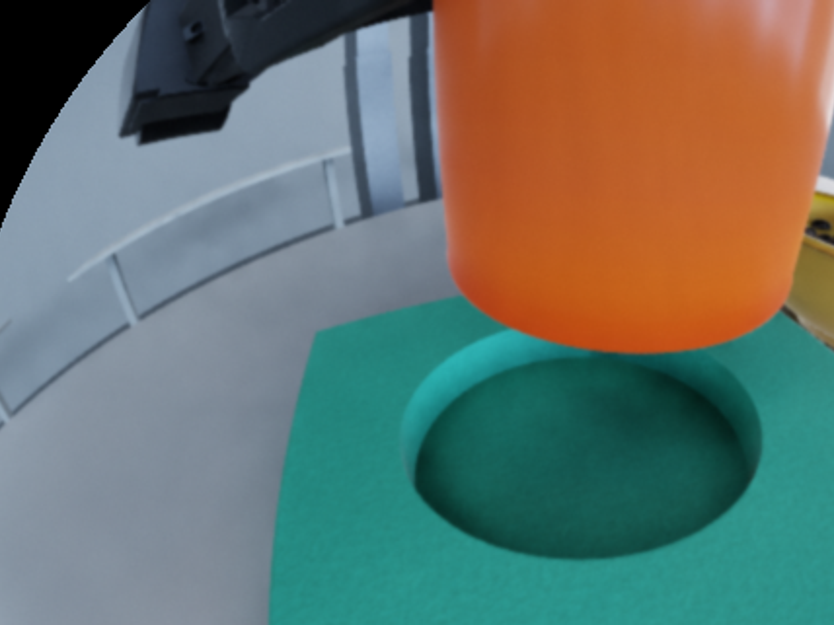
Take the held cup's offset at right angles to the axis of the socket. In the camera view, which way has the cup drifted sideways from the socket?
To the right
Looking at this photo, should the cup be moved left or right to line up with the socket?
It should be moved left.
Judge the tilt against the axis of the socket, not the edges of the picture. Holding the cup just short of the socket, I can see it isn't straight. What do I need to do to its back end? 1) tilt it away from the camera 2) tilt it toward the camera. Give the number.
1
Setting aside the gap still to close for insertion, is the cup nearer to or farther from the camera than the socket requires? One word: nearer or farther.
farther
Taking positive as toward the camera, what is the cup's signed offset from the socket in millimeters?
-22 mm
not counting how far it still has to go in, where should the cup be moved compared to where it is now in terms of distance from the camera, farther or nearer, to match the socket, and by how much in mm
nearer, 22 mm
